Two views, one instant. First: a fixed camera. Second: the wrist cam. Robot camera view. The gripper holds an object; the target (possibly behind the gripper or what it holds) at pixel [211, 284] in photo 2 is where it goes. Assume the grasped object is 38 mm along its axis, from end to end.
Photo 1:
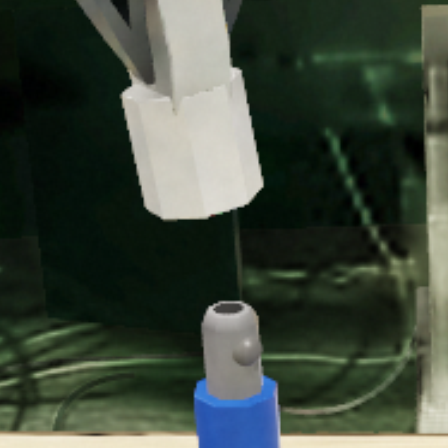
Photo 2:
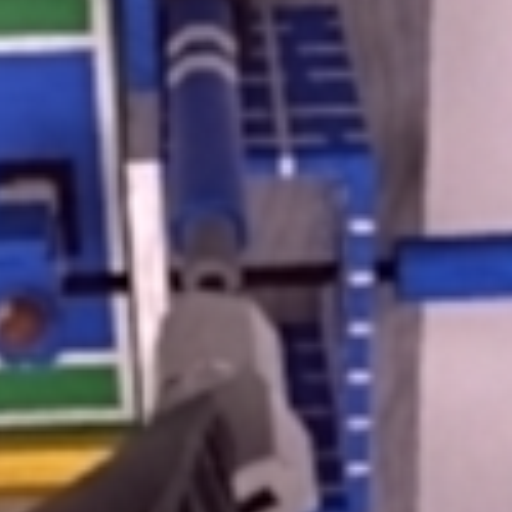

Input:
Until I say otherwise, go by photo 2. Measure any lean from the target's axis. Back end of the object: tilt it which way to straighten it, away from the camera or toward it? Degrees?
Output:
Away from the camera, 6.5°
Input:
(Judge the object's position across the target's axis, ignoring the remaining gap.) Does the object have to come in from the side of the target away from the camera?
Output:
No
